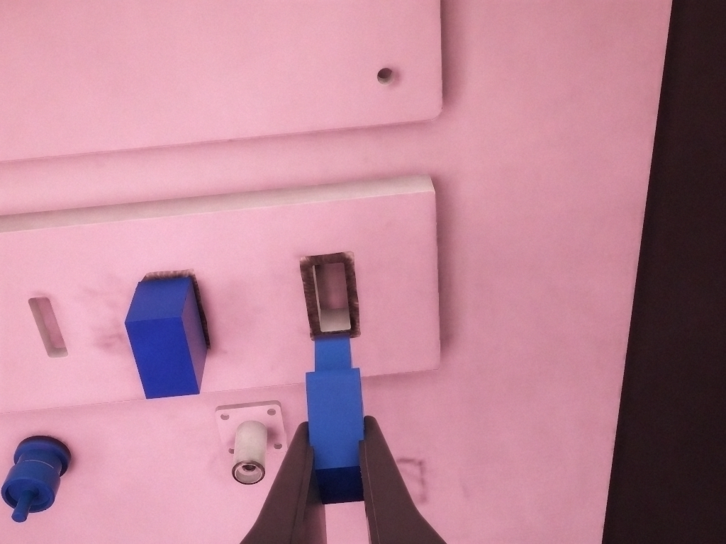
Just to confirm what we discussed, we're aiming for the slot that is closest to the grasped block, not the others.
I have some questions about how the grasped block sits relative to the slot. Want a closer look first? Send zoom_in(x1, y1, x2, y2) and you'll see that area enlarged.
zoom_in(110, 130, 510, 530)
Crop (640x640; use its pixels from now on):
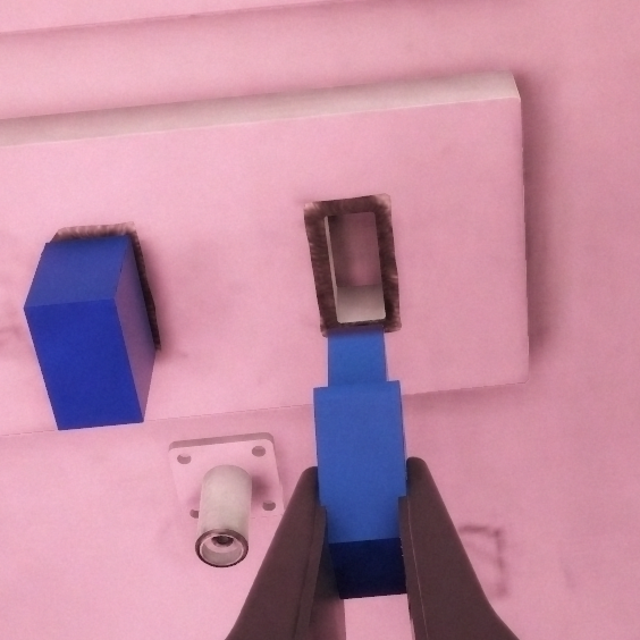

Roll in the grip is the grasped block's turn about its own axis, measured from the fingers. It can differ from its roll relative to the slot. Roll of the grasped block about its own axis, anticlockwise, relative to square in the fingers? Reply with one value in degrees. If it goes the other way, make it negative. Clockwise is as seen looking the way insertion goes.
-1

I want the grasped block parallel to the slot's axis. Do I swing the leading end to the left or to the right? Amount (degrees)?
Left, 1°

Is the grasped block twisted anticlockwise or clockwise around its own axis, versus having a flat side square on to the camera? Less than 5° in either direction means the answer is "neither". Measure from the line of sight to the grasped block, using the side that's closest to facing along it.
neither

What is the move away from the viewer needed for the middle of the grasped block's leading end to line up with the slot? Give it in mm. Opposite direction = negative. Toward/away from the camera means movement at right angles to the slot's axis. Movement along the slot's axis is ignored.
6.0

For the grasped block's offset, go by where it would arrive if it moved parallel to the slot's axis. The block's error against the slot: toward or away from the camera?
Toward

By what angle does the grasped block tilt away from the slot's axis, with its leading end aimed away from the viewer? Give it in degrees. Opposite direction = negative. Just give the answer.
-7

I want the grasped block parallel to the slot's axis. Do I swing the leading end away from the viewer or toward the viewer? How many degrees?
Away, 7°
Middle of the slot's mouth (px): (355, 270)
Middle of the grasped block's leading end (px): (362, 382)
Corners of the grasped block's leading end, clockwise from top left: (327, 328), (383, 323), (394, 431), (342, 435)
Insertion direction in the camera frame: [-0.06, -0.52, 0.85]
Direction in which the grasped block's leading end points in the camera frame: [-0.06, -0.63, 0.78]
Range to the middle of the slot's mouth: 17.9 cm
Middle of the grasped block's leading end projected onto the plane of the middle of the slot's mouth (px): (354, 235)
